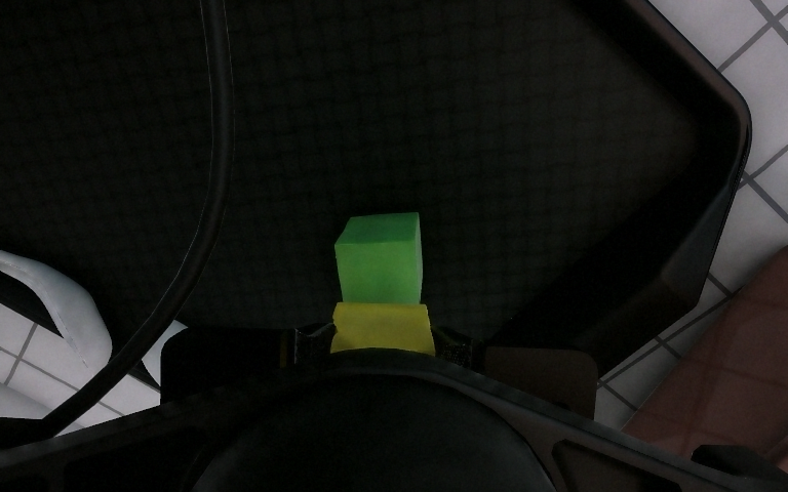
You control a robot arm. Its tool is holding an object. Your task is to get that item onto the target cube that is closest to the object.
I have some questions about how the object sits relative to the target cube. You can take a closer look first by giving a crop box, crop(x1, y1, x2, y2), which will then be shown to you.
crop(260, 170, 510, 420)
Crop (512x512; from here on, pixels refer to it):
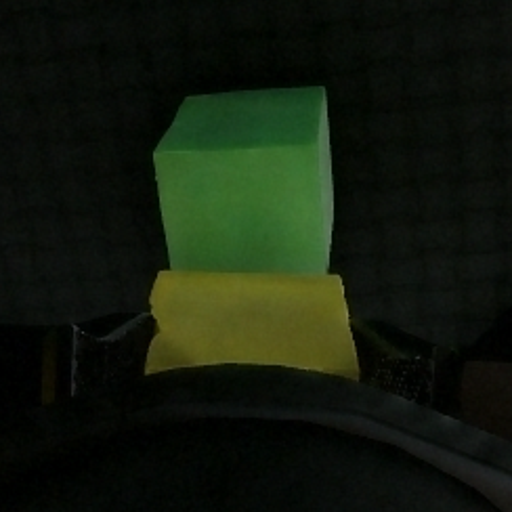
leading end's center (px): (248, 347)
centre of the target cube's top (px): (241, 223)
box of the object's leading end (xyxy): [158, 267, 342, 423]
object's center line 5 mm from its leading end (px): (248, 361)
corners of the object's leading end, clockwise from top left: (158, 267), (342, 272), (332, 423), (159, 419)
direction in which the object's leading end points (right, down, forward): [-0.02, -0.28, 0.96]
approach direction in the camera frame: [0.09, -0.42, 0.91]
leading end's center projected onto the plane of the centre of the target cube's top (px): (259, 287)
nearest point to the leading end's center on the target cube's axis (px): (227, 278)
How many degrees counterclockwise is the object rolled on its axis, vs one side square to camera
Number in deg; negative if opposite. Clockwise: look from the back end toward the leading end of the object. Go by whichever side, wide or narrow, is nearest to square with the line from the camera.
0
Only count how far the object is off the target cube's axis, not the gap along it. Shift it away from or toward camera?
Toward
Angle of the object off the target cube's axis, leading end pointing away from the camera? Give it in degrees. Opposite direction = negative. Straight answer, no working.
10
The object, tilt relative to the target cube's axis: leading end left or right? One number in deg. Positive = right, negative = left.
-4
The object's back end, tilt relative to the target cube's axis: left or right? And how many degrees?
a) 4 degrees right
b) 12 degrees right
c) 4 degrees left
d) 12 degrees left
a
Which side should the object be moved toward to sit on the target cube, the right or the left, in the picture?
left
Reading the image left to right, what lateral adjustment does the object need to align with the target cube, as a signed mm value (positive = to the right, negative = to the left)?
-6.8 mm
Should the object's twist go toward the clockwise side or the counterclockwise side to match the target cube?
counterclockwise
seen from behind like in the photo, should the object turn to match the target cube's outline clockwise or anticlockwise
anticlockwise
